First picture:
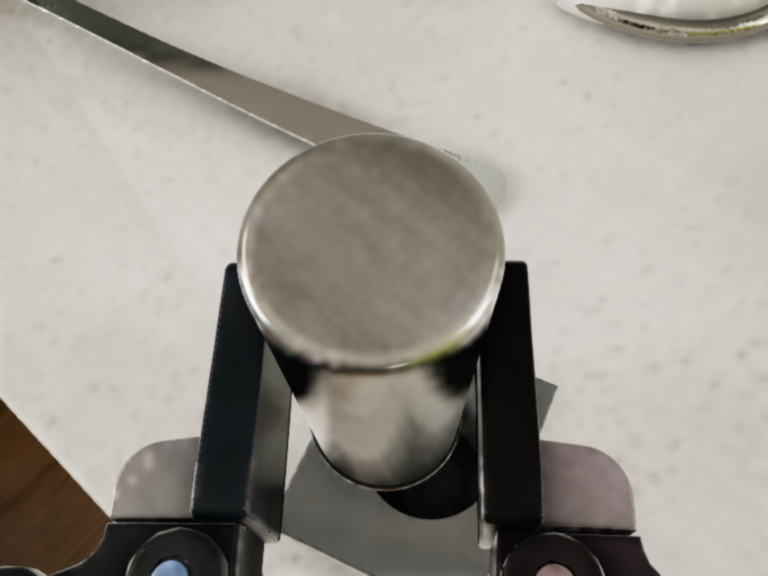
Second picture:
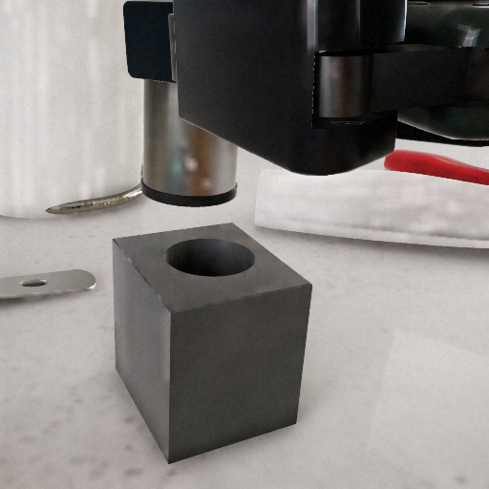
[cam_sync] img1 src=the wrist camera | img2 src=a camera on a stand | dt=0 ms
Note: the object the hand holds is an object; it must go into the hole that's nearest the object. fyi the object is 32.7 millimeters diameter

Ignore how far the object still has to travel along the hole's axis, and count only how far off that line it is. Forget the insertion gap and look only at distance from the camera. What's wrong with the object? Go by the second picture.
Too close to the camera.

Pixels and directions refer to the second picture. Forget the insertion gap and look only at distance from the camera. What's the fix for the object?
Move it away from the camera.

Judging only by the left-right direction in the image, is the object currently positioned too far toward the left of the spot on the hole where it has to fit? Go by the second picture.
Yes

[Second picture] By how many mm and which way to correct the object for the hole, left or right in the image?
8 mm right

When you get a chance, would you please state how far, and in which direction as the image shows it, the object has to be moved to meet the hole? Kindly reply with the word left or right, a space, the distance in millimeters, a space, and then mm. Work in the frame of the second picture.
right 8 mm
